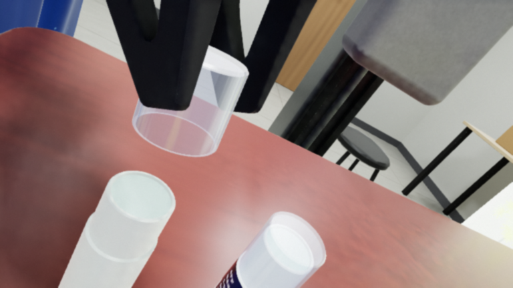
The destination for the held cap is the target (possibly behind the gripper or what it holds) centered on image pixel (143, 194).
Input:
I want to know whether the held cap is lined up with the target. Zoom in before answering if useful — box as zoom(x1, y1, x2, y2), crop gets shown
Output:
zoom(50, 50, 260, 260)
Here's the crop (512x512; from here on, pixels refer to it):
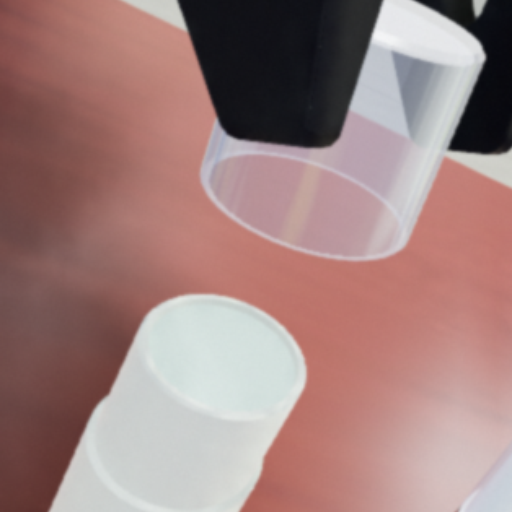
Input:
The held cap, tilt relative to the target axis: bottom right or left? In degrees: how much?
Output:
Right, 6.7 degrees
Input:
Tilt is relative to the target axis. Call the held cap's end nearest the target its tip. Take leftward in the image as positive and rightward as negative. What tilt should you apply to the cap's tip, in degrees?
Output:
6.7°
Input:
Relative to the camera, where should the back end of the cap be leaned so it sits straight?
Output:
Toward the camera
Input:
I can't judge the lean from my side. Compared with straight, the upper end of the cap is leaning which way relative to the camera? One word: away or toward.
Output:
away
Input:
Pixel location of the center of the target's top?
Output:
(227, 351)
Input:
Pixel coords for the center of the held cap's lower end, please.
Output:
(308, 202)
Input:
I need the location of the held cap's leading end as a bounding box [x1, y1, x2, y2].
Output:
[199, 150, 407, 261]
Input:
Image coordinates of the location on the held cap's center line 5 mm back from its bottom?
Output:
(322, 165)
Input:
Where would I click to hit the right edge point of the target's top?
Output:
(305, 386)
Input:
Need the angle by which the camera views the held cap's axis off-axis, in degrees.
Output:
65.0 degrees
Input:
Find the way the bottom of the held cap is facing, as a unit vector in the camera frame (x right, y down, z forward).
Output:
[-0.40, 0.84, 0.37]
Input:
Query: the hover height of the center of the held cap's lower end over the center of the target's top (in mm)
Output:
26.3 mm
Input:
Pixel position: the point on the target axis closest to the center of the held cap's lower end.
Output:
(305, 200)
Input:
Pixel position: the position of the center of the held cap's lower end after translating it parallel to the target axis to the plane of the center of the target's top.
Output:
(229, 353)
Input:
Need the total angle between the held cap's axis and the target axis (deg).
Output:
8.8 degrees
